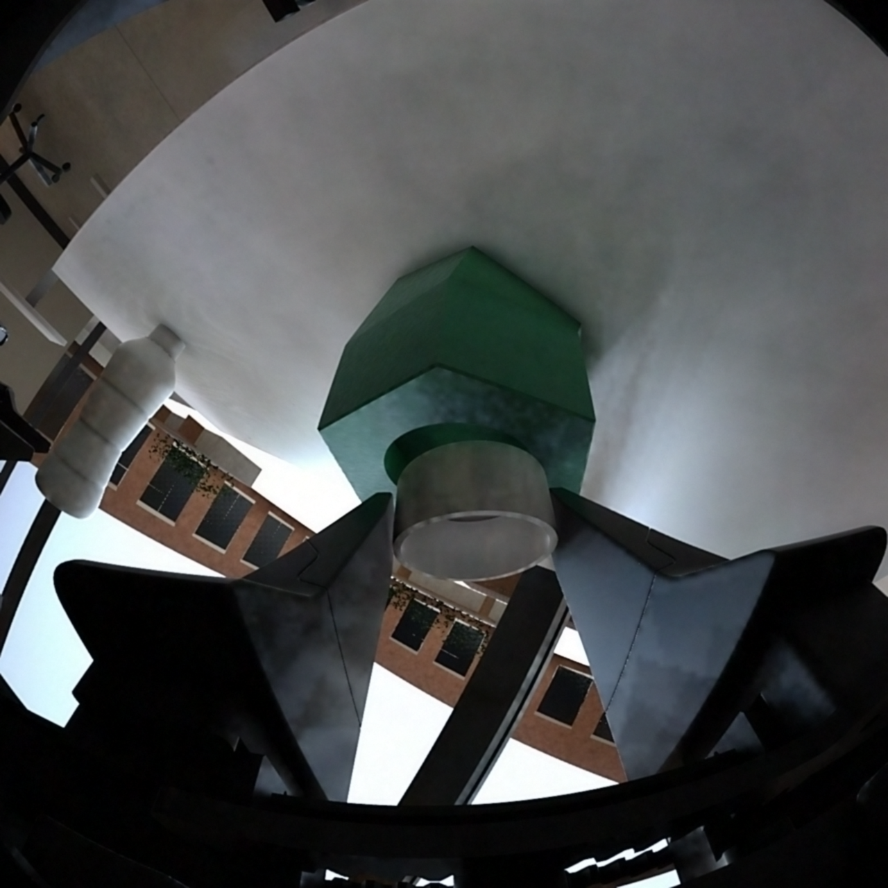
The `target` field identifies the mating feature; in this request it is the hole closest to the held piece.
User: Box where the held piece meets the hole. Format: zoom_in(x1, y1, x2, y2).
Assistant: zoom_in(330, 310, 620, 600)
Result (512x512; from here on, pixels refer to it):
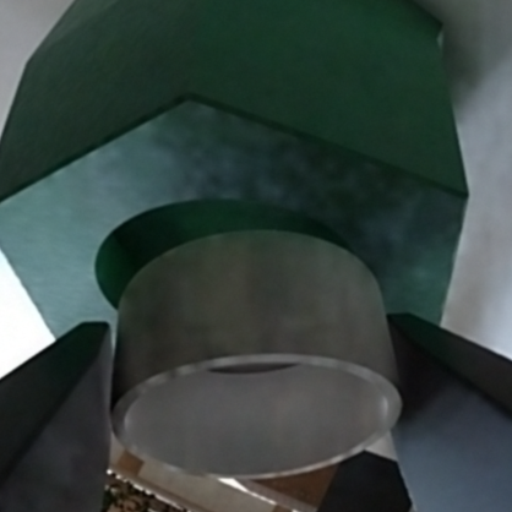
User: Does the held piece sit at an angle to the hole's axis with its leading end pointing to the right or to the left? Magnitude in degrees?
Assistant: 5° left
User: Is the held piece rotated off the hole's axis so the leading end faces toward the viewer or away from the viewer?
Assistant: away
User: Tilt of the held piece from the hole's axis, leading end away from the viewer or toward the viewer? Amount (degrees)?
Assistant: 2° away
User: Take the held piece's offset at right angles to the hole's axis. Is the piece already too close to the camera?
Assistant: Yes
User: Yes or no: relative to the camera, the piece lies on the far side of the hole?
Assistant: No
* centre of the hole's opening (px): (228, 285)
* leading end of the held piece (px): (250, 305)
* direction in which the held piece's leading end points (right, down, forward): [-0.01, -0.78, 0.62]
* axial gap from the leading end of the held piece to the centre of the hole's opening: 3.9 mm
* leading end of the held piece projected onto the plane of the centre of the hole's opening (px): (251, 283)
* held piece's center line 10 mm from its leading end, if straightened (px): (247, 367)
